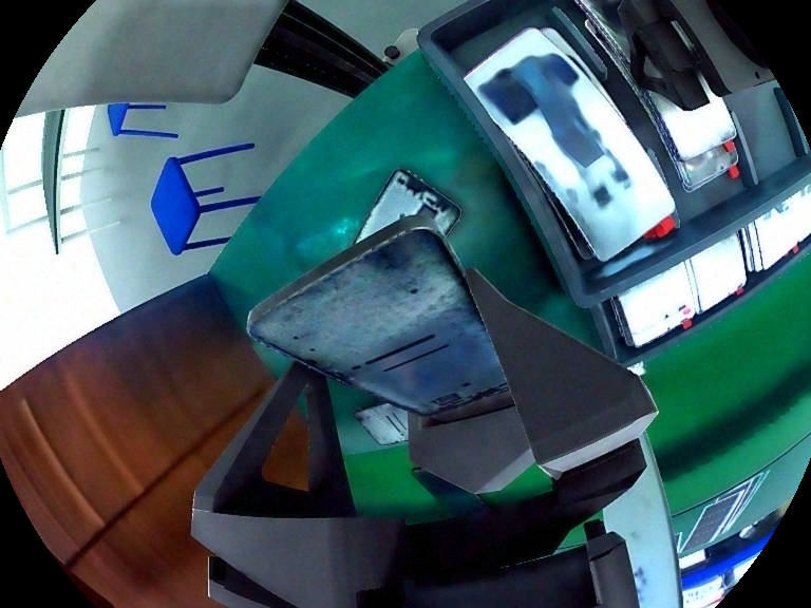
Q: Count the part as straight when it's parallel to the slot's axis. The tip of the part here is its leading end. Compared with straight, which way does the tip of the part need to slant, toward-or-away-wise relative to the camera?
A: Toward the camera
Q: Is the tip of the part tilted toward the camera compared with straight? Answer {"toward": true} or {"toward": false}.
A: {"toward": false}
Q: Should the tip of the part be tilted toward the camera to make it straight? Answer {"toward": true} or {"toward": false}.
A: {"toward": true}
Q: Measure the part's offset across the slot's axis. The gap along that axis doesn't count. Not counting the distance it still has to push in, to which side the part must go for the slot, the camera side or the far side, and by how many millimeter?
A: To the far side, 3.8 mm.
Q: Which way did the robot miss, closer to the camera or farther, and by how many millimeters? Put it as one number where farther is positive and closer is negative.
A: -3.8 mm
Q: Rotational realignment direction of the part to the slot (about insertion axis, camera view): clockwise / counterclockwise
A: clockwise
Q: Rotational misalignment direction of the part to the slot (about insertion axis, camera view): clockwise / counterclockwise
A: counterclockwise
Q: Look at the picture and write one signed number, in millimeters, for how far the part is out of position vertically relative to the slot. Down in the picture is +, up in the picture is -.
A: -10.5 mm
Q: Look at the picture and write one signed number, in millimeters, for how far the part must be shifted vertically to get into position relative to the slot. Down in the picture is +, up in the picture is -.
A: +10.5 mm
